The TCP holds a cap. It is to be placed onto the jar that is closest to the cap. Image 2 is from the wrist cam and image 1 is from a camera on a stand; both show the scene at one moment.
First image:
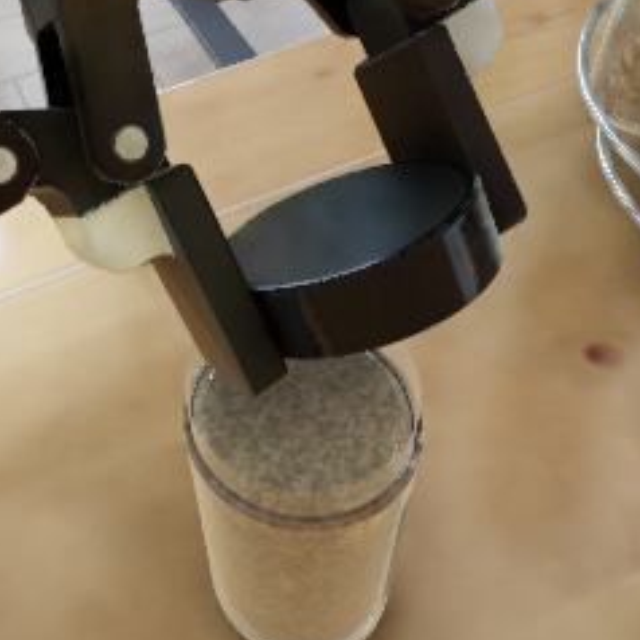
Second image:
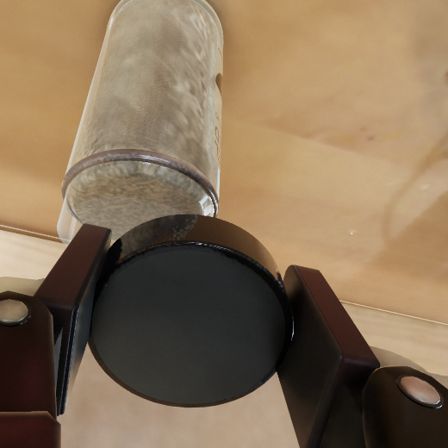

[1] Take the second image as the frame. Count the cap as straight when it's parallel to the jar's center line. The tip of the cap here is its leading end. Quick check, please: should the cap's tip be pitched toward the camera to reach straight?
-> Yes

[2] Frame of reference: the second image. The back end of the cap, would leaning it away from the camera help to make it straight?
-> Yes

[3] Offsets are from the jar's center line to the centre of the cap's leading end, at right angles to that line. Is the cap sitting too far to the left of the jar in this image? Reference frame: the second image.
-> No

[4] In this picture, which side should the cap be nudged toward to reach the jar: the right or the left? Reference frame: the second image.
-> It should be nudged toward the left.

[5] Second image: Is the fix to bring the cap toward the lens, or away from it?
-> Away from the lens, 1.5 mm.
